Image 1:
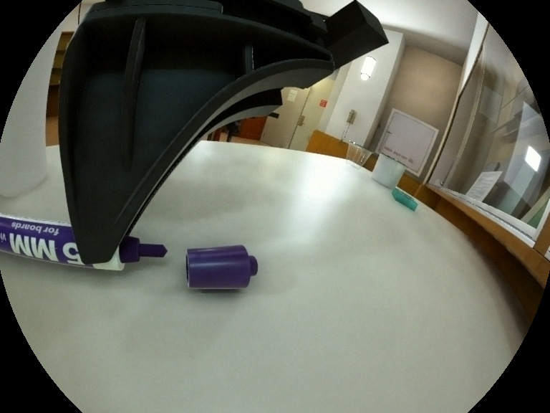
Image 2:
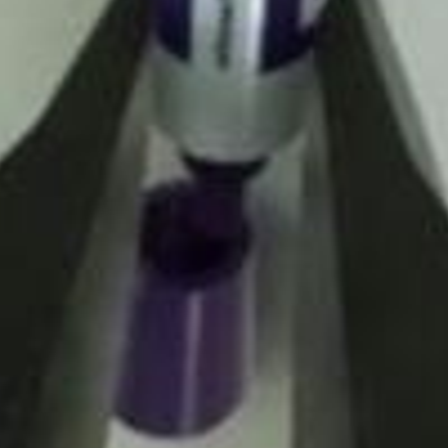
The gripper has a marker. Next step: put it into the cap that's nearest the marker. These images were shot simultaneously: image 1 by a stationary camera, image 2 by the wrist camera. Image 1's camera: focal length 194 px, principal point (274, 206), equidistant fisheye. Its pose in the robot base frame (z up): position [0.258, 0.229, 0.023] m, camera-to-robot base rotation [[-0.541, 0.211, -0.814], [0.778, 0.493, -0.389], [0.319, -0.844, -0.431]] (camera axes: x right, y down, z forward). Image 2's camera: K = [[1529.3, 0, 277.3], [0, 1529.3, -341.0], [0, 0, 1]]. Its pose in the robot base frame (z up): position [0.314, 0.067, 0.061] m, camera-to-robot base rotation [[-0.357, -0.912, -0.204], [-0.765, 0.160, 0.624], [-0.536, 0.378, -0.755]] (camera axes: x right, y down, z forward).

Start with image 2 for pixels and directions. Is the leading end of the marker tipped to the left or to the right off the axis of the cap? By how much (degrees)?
1 degree right
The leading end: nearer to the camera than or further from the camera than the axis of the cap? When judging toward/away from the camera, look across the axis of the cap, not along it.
nearer
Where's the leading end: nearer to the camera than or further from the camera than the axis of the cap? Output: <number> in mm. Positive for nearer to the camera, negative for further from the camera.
5.9
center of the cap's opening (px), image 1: (187, 268)
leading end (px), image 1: (168, 251)
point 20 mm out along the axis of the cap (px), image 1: (136, 267)
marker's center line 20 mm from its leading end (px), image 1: (119, 248)
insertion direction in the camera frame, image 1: [0.87, 0.06, 0.50]
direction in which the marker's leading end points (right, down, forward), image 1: [0.86, 0.07, 0.51]
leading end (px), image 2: (217, 232)
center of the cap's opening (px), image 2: (183, 232)
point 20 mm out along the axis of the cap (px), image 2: (194, 98)
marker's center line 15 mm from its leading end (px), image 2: (226, 129)
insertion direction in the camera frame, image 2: [-0.09, 0.87, 0.49]
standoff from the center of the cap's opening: 7.4 mm
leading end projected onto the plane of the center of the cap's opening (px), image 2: (212, 280)
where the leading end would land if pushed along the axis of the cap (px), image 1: (186, 251)
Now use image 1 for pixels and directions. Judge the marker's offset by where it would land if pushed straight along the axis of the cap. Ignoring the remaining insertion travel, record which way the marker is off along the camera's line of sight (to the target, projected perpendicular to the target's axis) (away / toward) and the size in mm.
Away, 1.8 mm
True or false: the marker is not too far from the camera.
False
